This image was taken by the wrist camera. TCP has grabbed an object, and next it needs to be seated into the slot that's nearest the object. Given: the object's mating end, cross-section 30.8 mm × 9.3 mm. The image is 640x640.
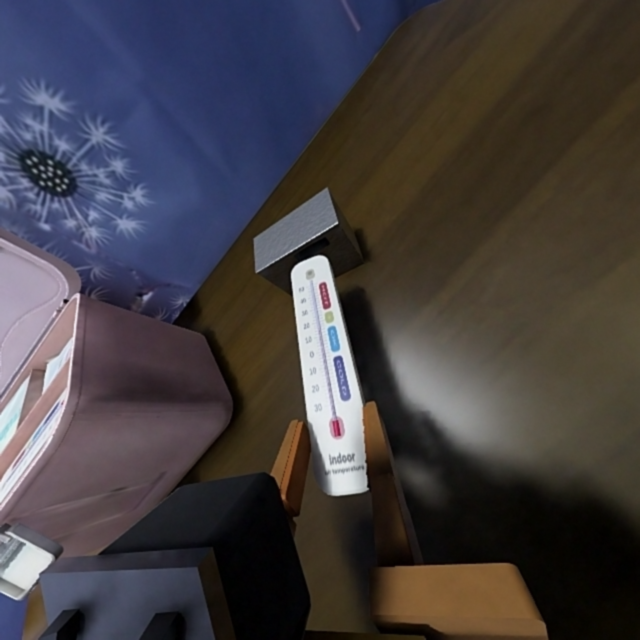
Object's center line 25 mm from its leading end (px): (314, 287)
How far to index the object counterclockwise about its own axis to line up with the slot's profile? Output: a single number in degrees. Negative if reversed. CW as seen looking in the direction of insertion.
10
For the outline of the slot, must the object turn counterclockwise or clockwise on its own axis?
Counterclockwise
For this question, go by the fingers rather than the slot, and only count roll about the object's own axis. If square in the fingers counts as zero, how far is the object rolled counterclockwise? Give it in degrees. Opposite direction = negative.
-2
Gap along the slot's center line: 19.4 mm
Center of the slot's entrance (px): (311, 249)
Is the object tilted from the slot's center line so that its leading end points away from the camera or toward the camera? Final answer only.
Away
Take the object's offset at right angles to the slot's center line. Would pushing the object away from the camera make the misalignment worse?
No
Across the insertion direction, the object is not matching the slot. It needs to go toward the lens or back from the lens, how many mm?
Back from the lens, 7.0 mm.
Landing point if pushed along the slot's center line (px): (305, 244)
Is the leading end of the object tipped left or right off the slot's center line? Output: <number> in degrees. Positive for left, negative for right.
-1
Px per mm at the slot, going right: 1.2
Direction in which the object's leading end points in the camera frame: [-0.15, -0.85, 0.51]
